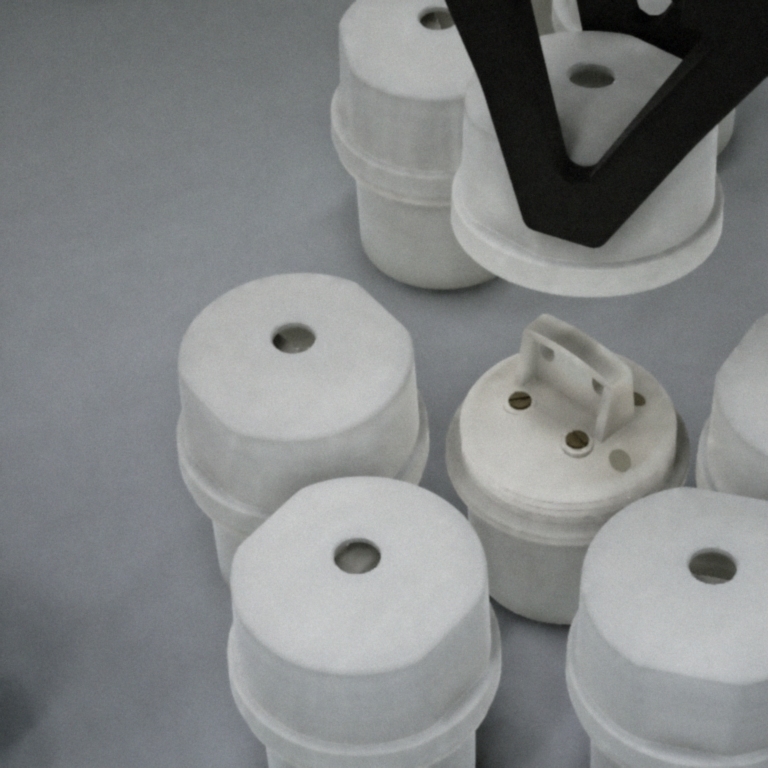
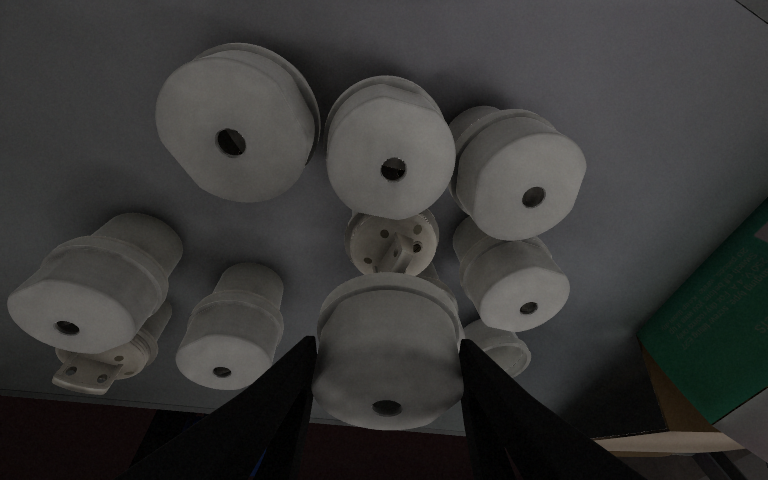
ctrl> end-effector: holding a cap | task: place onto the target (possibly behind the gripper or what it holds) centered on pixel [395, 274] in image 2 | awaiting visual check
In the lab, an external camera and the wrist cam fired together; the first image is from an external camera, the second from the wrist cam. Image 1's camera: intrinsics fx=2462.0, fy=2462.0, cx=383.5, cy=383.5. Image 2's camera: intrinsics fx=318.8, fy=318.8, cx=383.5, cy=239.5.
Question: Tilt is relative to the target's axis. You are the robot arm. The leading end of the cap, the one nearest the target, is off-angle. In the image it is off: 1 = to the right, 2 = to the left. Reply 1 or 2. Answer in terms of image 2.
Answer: 1

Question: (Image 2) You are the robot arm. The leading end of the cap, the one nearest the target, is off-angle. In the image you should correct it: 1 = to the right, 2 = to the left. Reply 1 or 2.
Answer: 2

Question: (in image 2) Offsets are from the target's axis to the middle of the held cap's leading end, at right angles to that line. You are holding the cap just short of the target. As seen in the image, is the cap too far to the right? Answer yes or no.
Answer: No
